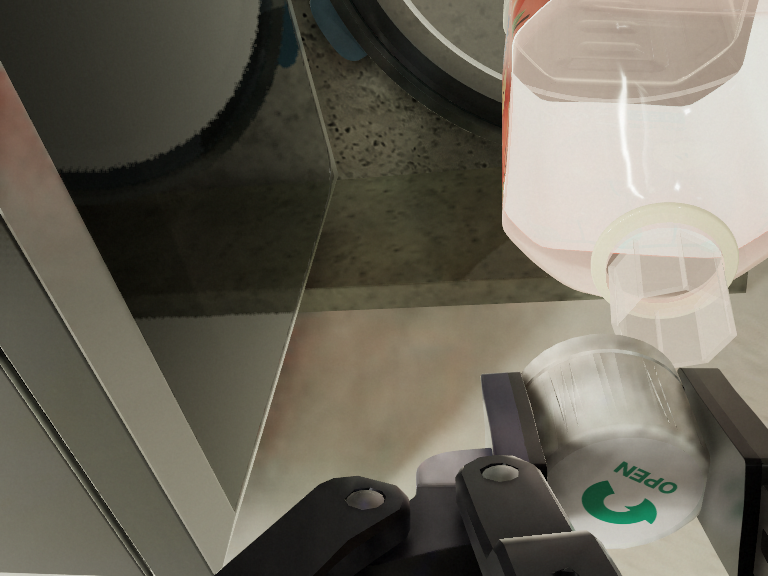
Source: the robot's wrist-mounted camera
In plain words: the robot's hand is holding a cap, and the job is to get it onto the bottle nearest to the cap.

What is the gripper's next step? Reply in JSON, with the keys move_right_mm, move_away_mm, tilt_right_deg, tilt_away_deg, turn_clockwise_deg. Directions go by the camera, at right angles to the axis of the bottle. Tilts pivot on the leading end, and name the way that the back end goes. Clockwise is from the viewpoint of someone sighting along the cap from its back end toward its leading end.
{"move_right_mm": 16.3, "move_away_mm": 9.8, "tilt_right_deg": -8, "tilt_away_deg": 6, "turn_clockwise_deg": 0}
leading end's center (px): x=593, y=398
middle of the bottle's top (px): x=674, y=329
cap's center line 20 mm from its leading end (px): x=613, y=479
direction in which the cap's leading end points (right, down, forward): [0.02, -0.58, 0.81]
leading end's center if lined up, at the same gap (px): x=686, y=428
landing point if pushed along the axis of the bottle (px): x=590, y=301
